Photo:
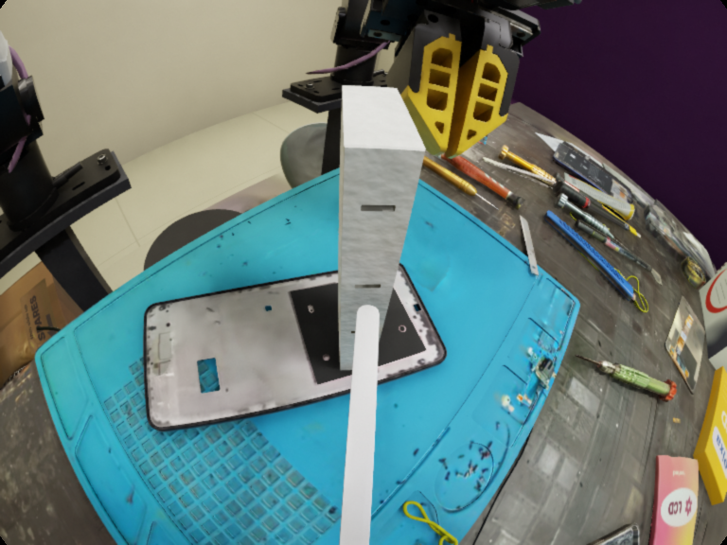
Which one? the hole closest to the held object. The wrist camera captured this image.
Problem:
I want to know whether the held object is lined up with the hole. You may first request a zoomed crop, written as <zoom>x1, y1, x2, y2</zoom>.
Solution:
<zoom>320, 270, 460, 410</zoom>
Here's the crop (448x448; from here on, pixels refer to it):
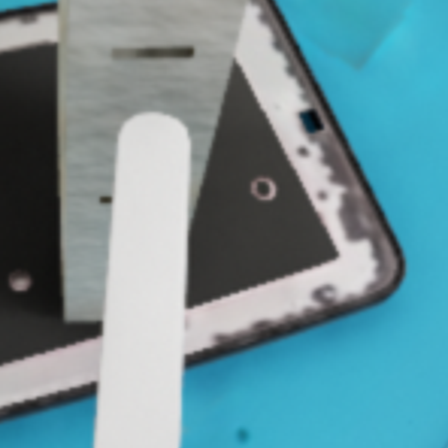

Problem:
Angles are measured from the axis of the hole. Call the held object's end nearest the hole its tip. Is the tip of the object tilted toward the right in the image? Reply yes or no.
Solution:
yes

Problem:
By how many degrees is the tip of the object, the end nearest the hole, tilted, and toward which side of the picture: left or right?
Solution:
6.9° to the right

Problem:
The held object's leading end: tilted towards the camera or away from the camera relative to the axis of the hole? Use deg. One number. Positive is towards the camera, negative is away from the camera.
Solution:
1.3

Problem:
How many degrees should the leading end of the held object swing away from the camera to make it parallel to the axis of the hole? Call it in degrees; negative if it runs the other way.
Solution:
1.3

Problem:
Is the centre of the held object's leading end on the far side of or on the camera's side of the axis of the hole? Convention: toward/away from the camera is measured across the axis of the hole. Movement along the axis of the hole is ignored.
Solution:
Far side

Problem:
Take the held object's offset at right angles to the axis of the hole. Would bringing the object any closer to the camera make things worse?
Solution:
No
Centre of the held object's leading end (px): [155, 114]
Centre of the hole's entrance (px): [152, 53]
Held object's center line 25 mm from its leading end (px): [140, 372]
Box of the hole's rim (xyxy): [110, 46, 194, 59]
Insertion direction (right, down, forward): [-0.06, -0.79, 0.61]
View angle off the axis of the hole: 55.2 deg
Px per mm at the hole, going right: 10.6
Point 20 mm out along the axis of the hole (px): [169, 248]
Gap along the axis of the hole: 4.5 mm
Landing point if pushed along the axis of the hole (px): [151, 75]
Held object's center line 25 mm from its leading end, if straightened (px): [177, 369]
